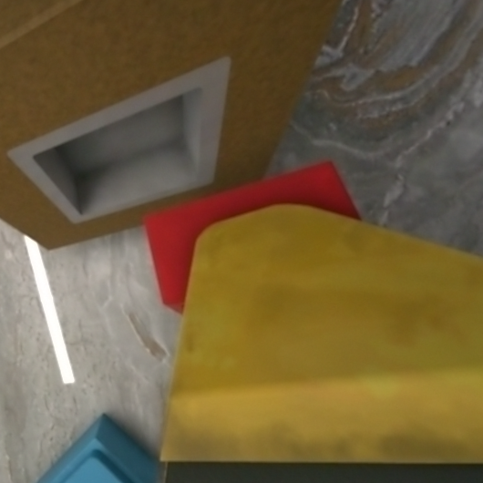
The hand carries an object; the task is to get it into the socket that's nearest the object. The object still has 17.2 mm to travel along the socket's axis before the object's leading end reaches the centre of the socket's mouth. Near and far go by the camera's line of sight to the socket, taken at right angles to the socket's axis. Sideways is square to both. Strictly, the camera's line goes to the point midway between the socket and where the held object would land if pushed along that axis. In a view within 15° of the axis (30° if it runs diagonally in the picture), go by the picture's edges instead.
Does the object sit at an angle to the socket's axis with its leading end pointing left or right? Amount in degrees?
right, 1 degree
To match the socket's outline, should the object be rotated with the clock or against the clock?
with
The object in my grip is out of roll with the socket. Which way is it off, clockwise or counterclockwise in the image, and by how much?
Counterclockwise, by 5°.
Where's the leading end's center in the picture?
(225, 219)
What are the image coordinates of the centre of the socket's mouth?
(124, 169)
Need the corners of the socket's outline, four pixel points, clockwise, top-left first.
(30, 156), (202, 85), (197, 180), (81, 215)
